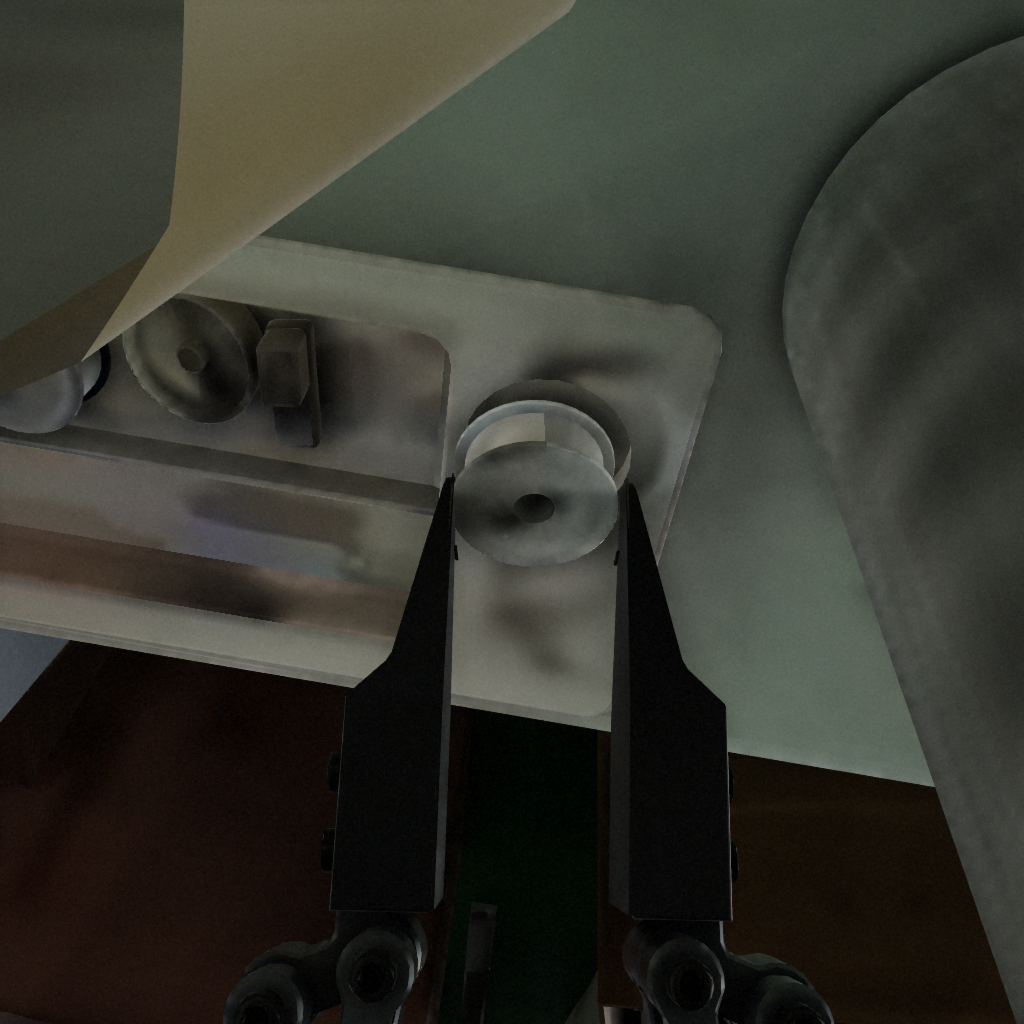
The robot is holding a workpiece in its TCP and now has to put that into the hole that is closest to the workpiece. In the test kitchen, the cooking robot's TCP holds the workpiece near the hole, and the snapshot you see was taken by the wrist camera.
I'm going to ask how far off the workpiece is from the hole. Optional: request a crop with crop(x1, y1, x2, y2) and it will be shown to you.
crop(400, 290, 720, 610)
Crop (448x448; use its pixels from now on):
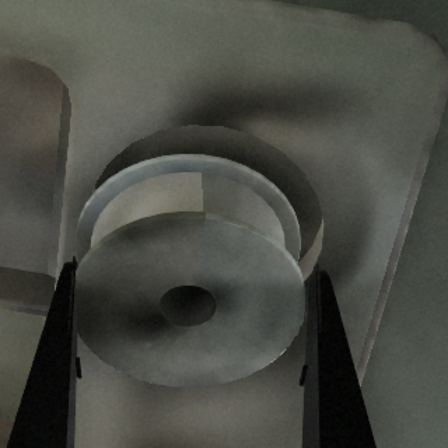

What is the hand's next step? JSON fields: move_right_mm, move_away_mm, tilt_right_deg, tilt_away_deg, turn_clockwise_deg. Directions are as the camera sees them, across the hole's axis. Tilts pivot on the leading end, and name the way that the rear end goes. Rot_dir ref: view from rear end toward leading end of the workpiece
{"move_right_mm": 1.6, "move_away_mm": 0.3, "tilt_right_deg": -6, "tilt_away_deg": -6, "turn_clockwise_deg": 0}
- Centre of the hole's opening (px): (204, 229)
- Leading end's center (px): (187, 243)
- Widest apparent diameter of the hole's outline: 238 px
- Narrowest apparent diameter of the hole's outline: 197 px
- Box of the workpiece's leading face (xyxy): [75, 152, 299, 322]
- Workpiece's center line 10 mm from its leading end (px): (187, 303)
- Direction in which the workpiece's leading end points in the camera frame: [0.02, -0.69, 0.72]
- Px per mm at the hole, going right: 8.6
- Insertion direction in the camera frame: [0.11, -0.60, 0.79]
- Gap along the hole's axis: 3.6 mm
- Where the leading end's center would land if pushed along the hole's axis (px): (190, 225)
